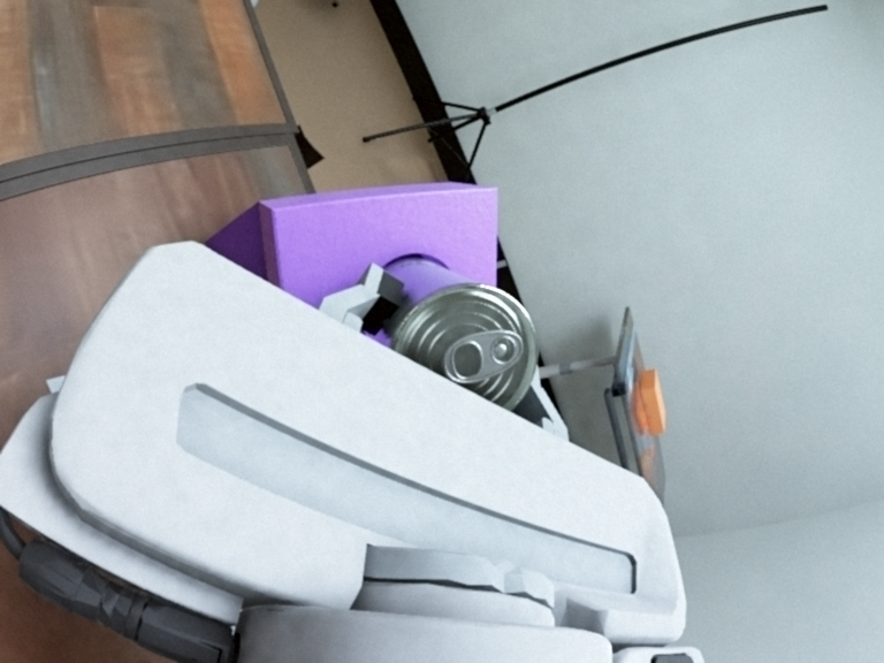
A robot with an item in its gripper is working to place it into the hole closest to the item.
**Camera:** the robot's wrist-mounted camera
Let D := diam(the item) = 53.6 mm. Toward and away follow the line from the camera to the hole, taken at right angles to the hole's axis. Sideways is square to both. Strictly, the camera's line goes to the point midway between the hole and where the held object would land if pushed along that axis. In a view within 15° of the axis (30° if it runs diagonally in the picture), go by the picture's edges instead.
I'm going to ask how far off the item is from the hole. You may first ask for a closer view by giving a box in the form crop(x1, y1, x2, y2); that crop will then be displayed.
crop(300, 140, 600, 440)
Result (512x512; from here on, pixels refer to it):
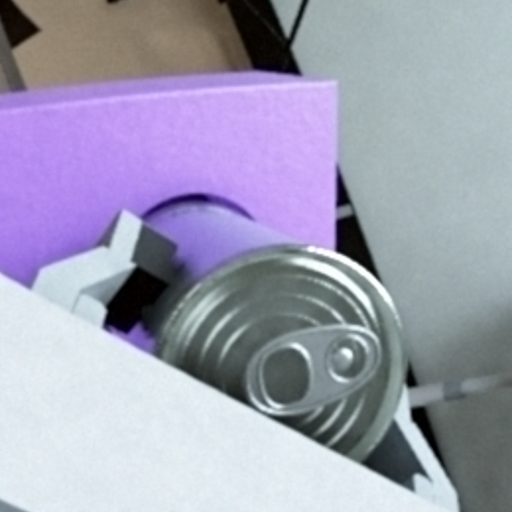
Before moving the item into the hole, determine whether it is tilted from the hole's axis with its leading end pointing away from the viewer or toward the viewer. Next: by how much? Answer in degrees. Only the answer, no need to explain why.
Away, 16°
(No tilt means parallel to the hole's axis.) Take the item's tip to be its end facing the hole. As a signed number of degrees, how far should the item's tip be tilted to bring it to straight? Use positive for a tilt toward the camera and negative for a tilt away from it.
+16°
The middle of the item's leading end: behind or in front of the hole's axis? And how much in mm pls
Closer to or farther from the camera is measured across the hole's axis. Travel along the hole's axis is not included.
In front, 3 mm
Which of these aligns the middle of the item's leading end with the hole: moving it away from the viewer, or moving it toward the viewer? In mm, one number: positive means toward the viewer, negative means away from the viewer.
-3
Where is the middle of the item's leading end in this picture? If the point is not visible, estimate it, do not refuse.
[195, 289]
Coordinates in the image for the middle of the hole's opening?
[190, 284]
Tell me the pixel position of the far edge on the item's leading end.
[262, 336]
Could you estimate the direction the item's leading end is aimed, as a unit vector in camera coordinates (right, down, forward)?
[-0.26, -0.25, 0.93]
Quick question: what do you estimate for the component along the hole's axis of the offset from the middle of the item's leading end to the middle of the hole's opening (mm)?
8 mm
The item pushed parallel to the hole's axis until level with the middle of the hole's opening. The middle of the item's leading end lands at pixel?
[184, 282]
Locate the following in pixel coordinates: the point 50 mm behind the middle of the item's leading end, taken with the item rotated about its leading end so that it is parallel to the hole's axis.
[284, 349]
